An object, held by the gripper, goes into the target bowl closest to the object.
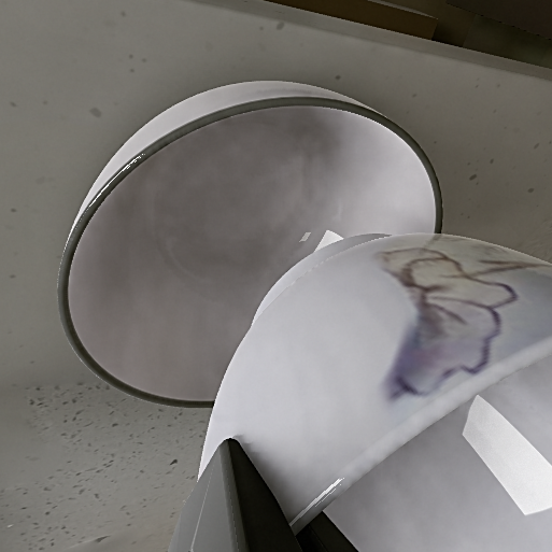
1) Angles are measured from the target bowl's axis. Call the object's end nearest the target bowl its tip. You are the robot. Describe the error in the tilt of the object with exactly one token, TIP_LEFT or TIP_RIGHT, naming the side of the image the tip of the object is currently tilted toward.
TIP_LEFT
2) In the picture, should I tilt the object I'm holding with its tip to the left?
No
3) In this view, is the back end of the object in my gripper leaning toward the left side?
No
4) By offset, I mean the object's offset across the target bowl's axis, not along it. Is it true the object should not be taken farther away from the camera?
Yes
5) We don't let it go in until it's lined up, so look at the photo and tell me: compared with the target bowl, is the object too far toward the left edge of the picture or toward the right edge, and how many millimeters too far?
Toward the right edge, 13.2 mm
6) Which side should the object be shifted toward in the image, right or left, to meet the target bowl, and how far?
Left, 13.2 mm
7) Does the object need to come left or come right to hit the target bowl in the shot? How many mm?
Left, 13.2 mm
